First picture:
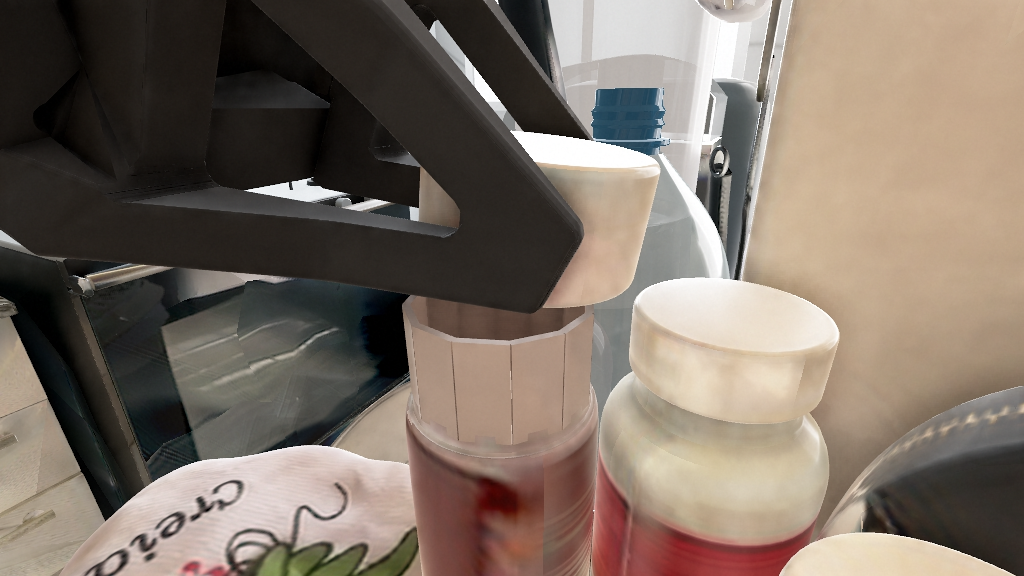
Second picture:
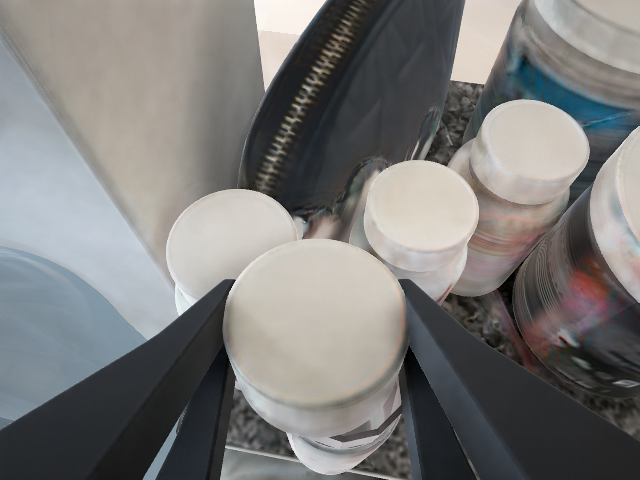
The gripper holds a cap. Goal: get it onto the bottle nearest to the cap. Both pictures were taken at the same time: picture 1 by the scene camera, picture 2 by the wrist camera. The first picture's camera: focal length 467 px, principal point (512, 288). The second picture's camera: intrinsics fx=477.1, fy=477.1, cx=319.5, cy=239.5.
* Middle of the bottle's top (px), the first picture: (499, 298)
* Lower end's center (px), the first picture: (524, 263)
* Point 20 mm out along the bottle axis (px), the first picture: (496, 186)
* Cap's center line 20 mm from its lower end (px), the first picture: (539, 154)
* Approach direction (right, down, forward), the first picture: [0.01, 0.93, 0.38]
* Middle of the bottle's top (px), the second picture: (345, 369)
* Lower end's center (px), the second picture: (317, 354)
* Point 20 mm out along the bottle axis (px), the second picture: (351, 347)
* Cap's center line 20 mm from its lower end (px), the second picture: (316, 317)
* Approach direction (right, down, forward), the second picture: [-0.01, 0.47, 0.88]
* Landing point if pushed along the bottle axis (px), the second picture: (316, 359)
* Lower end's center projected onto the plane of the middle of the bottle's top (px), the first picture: (525, 285)

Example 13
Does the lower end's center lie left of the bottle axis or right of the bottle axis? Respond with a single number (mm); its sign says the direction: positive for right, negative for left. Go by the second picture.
-7

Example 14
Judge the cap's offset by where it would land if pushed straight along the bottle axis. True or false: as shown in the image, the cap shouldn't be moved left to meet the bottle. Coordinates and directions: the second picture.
True

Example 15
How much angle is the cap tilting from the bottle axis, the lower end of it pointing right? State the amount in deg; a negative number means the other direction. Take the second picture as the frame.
1

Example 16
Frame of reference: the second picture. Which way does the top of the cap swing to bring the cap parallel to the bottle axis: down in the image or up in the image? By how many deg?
Down, 8°

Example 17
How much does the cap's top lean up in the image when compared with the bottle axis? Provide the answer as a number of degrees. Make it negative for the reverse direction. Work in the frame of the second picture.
8

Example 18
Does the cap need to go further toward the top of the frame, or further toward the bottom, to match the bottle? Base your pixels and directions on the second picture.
Further toward the bottom
